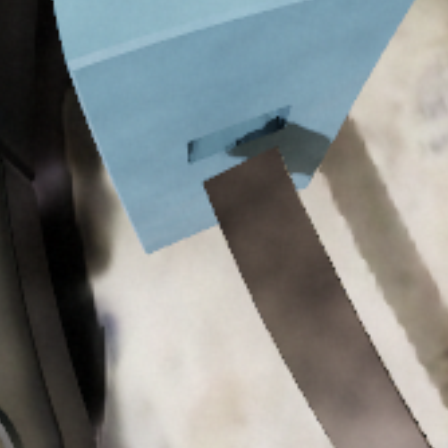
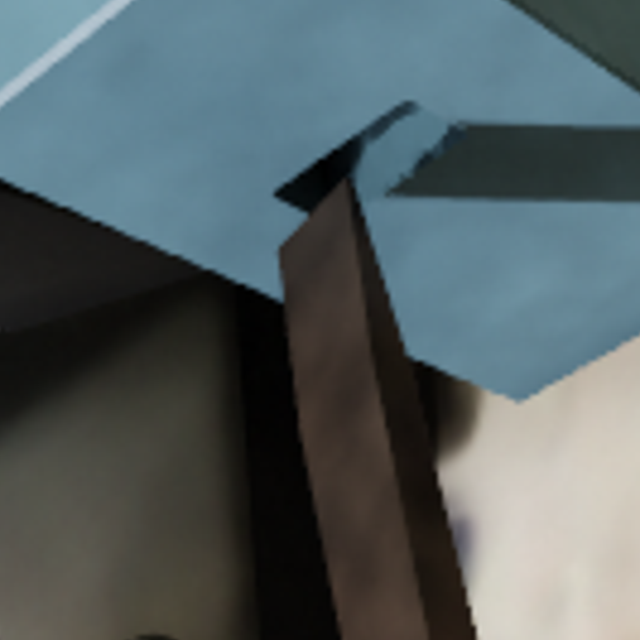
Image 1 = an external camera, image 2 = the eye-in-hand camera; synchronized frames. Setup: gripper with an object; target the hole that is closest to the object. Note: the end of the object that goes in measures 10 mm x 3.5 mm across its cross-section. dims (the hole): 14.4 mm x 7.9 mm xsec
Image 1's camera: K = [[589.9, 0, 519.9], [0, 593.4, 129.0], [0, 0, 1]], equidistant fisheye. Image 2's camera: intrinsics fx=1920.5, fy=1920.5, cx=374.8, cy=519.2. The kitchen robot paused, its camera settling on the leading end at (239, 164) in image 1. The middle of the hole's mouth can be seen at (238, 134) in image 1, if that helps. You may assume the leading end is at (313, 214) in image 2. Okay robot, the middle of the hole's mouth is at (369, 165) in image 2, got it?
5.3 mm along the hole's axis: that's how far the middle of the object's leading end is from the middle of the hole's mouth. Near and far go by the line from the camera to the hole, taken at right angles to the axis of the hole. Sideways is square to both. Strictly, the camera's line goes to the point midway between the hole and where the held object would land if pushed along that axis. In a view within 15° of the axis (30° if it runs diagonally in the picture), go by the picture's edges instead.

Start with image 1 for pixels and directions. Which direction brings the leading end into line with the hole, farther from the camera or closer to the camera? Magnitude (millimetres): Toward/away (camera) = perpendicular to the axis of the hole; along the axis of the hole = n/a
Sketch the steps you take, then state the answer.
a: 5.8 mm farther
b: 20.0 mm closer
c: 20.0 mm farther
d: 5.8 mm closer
Image 1: leading end at (239, 164), hole at (238, 134)
Image 2: leading end at (313, 214), hole at (369, 165)
Let g be the gap along the axis, d the offset away from image 1's camera, and s the offset to the right in image 1
s ≈ -1.3 mm
In image 1 it looks 3.1 mm out along the axis: 0.94 g + 0.33 d = 3.1
In image 2 it looks -5.0 mm across the axis (right is positive): 0.7 d + 0.72 s = -5.0
Solving: g = 5.3 mm, d = -5.8 mm
Answer: a
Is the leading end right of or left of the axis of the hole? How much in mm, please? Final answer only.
Left, 1.3 mm
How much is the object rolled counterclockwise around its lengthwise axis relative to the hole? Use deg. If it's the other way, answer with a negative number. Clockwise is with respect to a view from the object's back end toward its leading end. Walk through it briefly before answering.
Across its leading end, its midline runs from (202, 182) to (277, 146)
Matched to the hole, that would run from (201, 179) to (277, 150)
So it's rolled about 16° counterclockwise
Answer: 16
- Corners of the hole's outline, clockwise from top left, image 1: (187, 142), (292, 103), (284, 128), (188, 164)
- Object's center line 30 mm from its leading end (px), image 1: (357, 402)
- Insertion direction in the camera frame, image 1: [-0.49, -0.86, 0.13]
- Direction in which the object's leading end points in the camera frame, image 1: [-0.48, -0.87, 0.13]
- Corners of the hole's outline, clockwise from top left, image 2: (268, 194), (407, 98), (470, 135), (334, 226)
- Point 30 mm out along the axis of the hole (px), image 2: (451, 505)
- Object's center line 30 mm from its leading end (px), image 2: (393, 573)
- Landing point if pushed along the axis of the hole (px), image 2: (301, 157)
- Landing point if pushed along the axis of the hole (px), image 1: (223, 124)
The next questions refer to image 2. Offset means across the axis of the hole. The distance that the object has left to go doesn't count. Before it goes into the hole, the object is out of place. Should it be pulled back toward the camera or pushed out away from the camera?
Pushed out
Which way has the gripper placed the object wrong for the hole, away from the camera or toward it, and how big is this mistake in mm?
Toward the camera, 3.1 mm.
